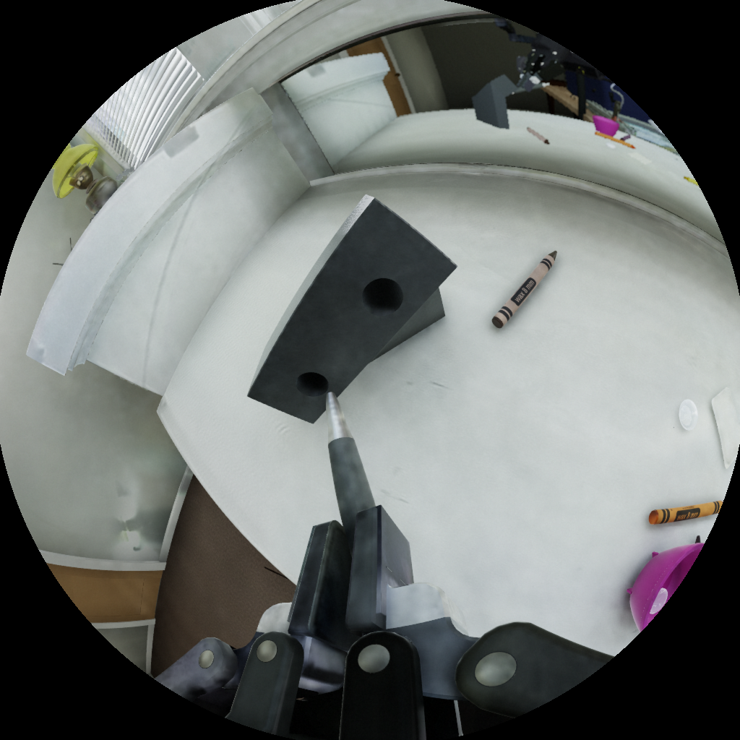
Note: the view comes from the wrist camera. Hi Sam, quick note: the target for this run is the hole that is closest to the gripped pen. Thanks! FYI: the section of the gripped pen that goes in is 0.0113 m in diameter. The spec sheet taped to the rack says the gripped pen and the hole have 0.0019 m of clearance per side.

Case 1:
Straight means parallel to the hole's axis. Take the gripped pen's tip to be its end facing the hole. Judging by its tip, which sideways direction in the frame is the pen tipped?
Left
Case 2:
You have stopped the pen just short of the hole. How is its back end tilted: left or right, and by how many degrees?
Right, 11°
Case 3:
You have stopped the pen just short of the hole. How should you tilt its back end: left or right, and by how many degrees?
Left, 11°
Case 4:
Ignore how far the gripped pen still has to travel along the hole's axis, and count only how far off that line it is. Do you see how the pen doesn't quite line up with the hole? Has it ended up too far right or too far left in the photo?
It's ended up too far right.
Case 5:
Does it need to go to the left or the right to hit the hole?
left
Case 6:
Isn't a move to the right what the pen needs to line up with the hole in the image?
No
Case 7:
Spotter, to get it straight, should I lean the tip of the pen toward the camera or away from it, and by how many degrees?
Away from the camera, 5°
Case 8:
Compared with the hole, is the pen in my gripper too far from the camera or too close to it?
It's too close to the camera.
